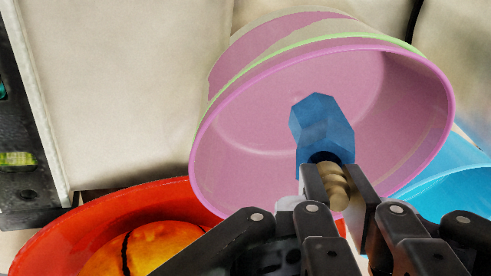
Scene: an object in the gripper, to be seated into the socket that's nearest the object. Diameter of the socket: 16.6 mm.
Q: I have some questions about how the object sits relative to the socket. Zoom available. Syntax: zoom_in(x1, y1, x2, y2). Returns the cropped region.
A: zoom_in(260, 130, 370, 240)
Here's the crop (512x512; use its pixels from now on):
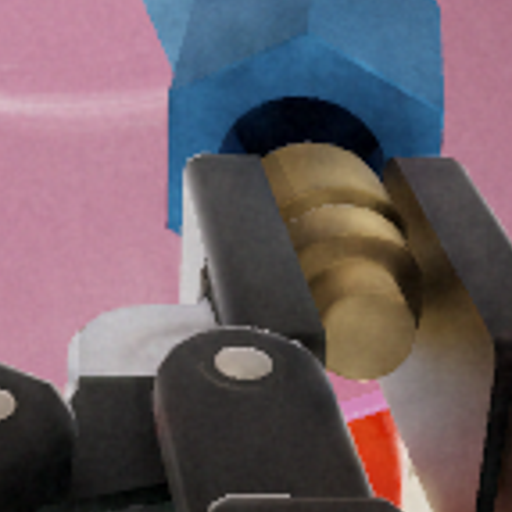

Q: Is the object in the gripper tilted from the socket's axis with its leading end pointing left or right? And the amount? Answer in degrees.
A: 14° left

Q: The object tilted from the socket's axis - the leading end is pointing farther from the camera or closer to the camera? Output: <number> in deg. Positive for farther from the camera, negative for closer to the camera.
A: 6

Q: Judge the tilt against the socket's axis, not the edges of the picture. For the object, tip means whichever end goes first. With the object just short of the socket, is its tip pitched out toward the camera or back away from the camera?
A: Back away from the camera

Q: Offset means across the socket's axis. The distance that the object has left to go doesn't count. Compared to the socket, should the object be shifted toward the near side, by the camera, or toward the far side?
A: Toward the near side, 2 mm.

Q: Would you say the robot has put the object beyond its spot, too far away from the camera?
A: Yes

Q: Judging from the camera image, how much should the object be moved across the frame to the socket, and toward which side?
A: 1 mm toward the left

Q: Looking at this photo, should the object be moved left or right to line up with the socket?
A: It should be moved left.

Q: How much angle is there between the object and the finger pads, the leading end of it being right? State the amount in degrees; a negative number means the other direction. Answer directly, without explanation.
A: -2

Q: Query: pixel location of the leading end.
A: [304, 216]

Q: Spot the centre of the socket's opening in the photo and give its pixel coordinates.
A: [300, 173]

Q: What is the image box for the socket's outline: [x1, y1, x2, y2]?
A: [216, 96, 386, 248]

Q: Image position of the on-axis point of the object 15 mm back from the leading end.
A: [340, 286]

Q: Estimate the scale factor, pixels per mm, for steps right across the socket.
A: 10.5

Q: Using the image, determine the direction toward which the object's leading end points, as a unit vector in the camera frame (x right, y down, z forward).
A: [-0.01, -0.31, 0.95]

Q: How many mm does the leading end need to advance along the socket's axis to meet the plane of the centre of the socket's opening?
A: 5 mm

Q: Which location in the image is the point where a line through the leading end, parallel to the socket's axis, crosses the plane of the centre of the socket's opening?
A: [307, 193]
